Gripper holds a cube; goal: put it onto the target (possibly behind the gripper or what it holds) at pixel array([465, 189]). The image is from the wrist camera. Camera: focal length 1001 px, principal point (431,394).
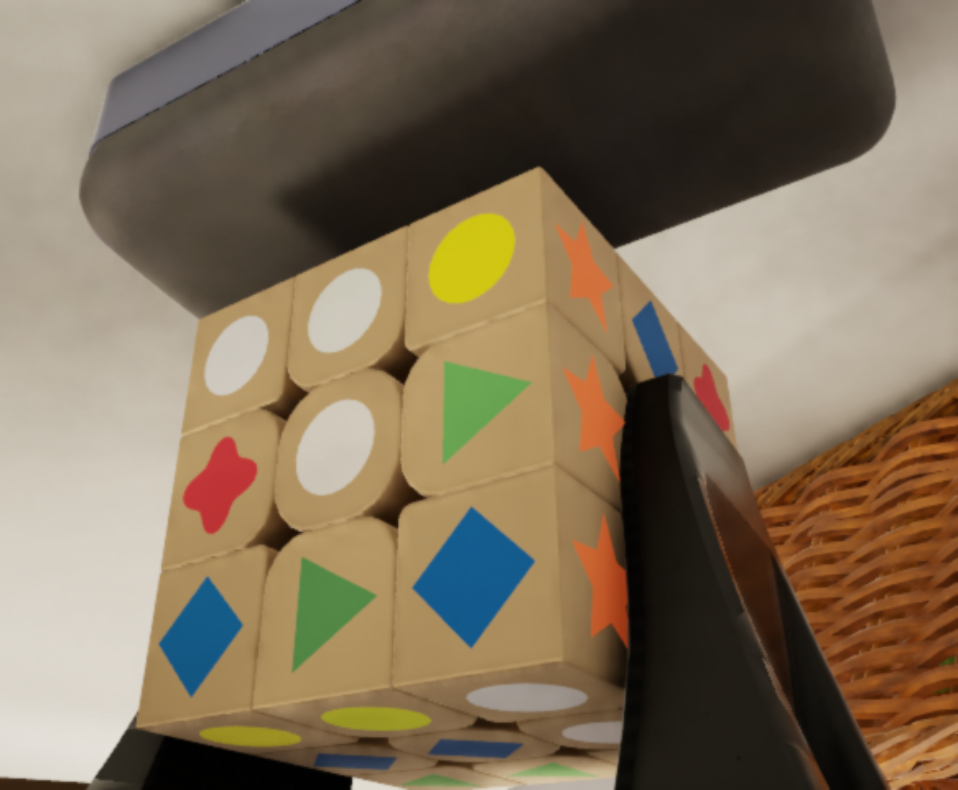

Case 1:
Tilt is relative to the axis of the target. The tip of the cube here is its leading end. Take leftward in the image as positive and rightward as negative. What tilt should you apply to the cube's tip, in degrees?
2.6°
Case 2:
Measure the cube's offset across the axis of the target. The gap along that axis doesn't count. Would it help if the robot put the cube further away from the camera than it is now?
No
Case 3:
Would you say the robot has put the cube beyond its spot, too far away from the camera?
Yes
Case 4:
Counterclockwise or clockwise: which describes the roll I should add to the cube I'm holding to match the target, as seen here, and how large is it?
Clockwise, 4.9°.
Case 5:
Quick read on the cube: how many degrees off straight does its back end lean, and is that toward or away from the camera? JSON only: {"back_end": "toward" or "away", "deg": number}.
{"back_end": "away", "deg": 2.2}
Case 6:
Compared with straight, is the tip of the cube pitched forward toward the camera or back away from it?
The tip is pitched forward toward the camera.
